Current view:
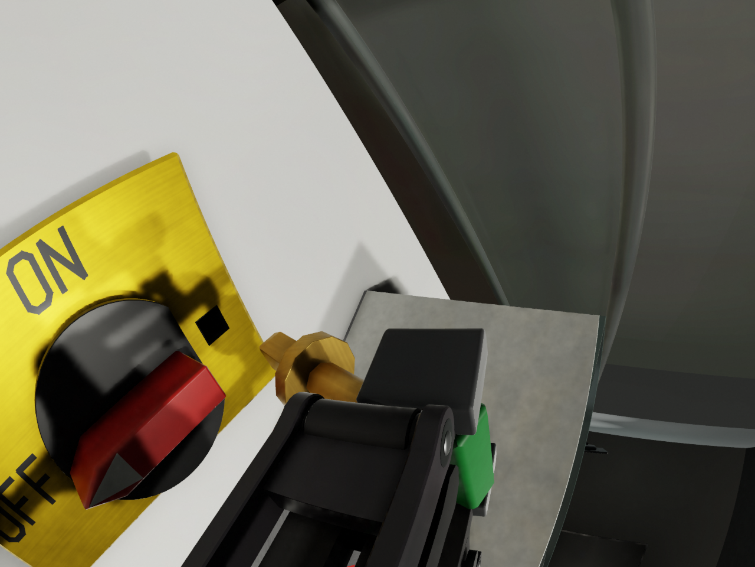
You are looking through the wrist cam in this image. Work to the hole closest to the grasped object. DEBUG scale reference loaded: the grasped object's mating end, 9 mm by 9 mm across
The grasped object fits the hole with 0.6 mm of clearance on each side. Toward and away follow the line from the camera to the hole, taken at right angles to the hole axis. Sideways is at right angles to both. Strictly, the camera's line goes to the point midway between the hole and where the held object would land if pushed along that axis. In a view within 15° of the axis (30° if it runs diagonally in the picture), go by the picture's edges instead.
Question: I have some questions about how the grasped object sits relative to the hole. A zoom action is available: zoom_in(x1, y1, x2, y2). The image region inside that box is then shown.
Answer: zoom_in(160, 240, 370, 450)
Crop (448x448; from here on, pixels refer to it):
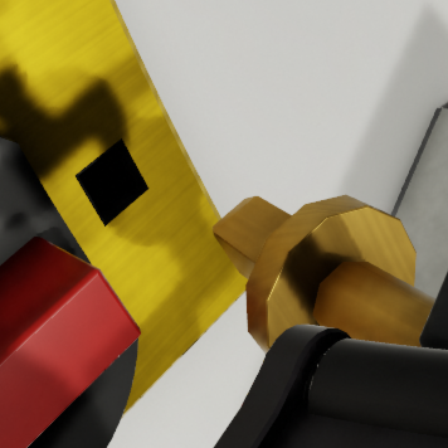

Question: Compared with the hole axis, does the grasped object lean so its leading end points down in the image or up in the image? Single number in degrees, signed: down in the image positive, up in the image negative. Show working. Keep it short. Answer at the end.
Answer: Leading end at (238, 228)
30 mm back along its center line: (361, 307)
If it were straight, that would be at (389, 273)
The difference has a component of 39.6 px down in the image
At about 7.9 px/mm, that's 39.6 / 7.9 = 5.0 mm
Its back end leans asin(5.0 / 30) = 10° that way, so its leading end points up in the image
=> -10

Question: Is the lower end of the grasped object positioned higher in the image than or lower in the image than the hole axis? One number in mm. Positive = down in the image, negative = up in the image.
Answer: 0.7

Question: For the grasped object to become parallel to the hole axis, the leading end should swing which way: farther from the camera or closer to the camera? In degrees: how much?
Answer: 5 degrees closer

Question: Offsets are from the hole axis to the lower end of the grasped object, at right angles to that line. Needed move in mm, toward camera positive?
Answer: 1.9 mm

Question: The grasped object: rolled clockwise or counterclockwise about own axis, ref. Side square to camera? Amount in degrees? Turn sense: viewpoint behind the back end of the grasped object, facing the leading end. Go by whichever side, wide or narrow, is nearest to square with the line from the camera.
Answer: 19 degrees clockwise

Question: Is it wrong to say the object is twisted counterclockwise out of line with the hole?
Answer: No

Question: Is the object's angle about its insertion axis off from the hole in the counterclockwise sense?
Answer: Yes.

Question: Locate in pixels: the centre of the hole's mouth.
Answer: (112, 182)

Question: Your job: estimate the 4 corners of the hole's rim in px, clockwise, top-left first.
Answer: (78, 176), (120, 142), (145, 188), (105, 222)

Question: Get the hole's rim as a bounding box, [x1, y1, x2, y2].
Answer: [78, 142, 145, 222]

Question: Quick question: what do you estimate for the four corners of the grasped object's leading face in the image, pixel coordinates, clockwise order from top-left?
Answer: (206, 226), (246, 192), (268, 229), (231, 262)

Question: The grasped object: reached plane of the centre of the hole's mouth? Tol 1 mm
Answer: No

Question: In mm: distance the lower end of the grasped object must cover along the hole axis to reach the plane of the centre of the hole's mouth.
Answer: 36.0 mm

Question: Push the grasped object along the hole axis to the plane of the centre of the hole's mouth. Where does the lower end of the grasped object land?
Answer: (119, 188)
